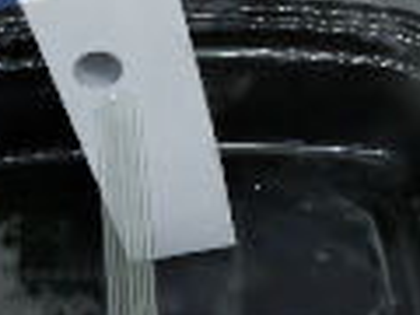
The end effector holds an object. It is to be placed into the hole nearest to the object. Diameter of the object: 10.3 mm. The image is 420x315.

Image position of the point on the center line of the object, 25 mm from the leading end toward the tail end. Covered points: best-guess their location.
(122, 174)
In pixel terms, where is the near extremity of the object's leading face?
(116, 90)
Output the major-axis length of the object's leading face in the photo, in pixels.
44
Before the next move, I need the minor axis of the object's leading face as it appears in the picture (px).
32
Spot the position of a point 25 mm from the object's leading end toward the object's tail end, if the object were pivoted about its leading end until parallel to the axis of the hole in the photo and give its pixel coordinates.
(124, 176)
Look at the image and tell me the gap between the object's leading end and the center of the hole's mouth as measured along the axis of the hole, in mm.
13.5
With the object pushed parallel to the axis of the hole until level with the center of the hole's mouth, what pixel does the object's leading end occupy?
(114, 74)
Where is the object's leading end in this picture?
(117, 107)
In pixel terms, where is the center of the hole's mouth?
(97, 70)
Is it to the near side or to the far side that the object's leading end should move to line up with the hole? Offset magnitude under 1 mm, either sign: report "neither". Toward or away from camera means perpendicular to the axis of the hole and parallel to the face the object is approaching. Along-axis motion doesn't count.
Near side
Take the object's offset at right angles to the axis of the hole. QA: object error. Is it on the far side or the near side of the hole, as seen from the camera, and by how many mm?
Far side, 1.9 mm
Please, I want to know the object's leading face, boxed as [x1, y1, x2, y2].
[95, 90, 139, 123]
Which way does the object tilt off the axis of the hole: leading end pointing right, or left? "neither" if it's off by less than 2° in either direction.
neither
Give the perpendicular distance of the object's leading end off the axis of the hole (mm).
4.5
